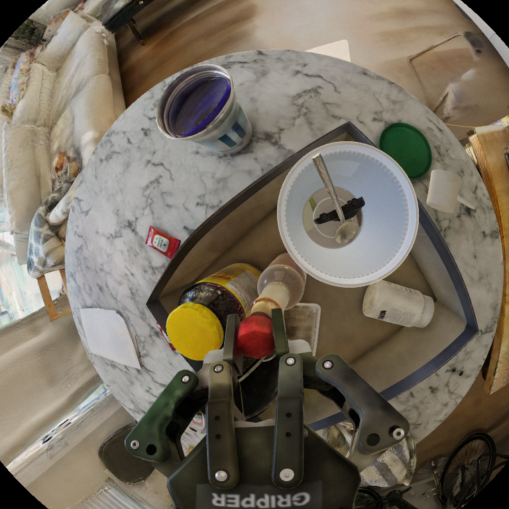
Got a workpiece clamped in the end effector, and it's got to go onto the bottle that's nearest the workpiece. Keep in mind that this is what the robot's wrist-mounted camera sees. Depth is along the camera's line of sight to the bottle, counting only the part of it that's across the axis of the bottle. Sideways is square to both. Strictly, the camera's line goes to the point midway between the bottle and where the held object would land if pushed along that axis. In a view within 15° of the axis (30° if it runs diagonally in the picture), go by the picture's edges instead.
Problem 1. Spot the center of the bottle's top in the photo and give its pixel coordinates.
(259, 323)

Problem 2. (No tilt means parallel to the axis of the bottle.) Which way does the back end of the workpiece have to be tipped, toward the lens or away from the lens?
Toward the lens

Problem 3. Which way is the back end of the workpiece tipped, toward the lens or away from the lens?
Away from the lens

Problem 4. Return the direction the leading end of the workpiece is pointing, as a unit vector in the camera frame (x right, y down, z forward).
[0.03, -0.38, 0.93]

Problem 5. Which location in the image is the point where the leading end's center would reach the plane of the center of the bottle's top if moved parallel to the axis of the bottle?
(260, 323)

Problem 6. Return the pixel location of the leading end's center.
(257, 330)

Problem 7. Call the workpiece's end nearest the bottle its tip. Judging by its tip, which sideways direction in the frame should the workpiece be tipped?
Right

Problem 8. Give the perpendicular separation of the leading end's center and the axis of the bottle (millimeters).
1 mm
